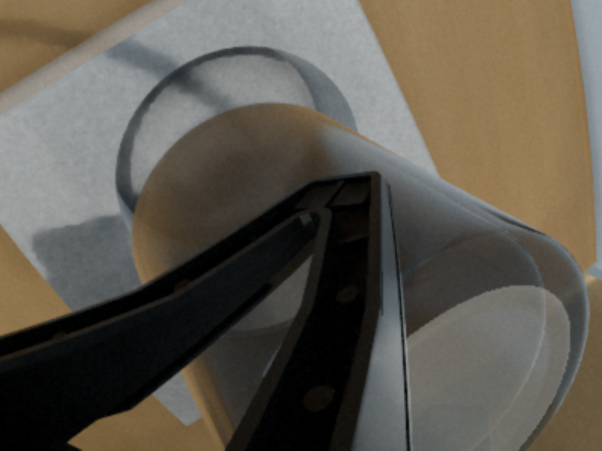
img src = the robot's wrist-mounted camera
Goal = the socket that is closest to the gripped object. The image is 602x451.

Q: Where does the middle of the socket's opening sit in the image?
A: (245, 174)

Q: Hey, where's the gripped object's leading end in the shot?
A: (262, 229)

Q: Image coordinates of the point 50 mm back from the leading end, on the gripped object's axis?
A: (350, 322)

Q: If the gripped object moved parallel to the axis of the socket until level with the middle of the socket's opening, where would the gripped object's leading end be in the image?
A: (245, 208)

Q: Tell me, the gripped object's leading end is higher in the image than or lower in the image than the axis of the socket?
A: Lower
